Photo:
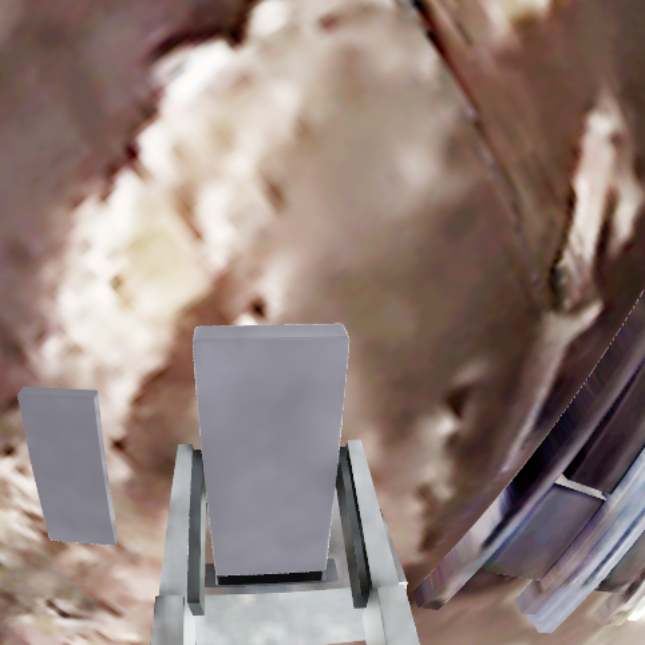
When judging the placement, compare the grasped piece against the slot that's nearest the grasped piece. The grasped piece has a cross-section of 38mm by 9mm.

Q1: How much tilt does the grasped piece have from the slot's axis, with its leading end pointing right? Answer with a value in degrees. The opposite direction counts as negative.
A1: 0
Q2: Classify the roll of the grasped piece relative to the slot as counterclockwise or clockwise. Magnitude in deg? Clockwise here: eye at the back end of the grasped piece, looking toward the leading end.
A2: 1° counterclockwise
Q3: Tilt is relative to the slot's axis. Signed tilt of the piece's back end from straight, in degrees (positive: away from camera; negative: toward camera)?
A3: -6°
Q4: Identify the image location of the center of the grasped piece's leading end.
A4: (270, 565)
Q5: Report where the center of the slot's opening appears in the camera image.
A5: (270, 573)
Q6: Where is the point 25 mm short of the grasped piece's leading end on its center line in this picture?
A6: (270, 517)
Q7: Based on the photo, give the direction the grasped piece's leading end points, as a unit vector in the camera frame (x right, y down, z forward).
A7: [-0.03, 0.88, 0.47]
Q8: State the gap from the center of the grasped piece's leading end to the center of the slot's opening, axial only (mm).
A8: 3.9
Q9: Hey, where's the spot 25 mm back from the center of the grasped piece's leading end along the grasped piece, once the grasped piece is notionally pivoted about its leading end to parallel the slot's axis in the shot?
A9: (269, 511)
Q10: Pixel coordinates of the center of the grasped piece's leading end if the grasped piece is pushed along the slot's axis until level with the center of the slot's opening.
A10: (270, 572)
